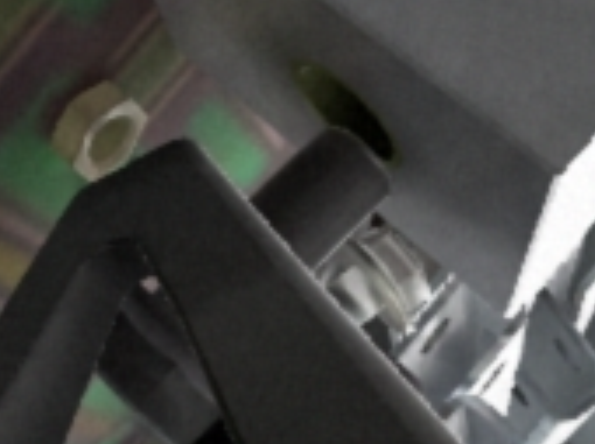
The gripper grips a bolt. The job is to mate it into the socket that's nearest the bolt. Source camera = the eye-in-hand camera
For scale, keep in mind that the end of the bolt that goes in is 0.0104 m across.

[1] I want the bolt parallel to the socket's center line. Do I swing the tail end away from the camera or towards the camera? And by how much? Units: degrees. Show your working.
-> If it were straight, the bolt would be seen about 73° from end-on
It's seen about 77° from end-on
Its tail end leans 77 - 73 = 4° away from the camera, so its leading end points towards the camera
Final answer: Towards, 4°
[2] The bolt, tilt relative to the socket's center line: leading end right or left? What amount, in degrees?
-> Right, 2°
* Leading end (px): [363, 154]
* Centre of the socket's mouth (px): [345, 114]
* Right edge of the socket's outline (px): [392, 159]
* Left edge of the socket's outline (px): [299, 69]
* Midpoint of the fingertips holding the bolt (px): [207, 249]
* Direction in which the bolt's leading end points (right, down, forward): [0.70, -0.69, 0.18]
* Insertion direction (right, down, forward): [0.66, -0.71, 0.24]
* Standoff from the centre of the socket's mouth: 2.0 mm
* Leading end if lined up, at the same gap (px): [333, 126]
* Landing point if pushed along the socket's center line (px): [375, 142]
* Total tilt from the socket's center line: 4°
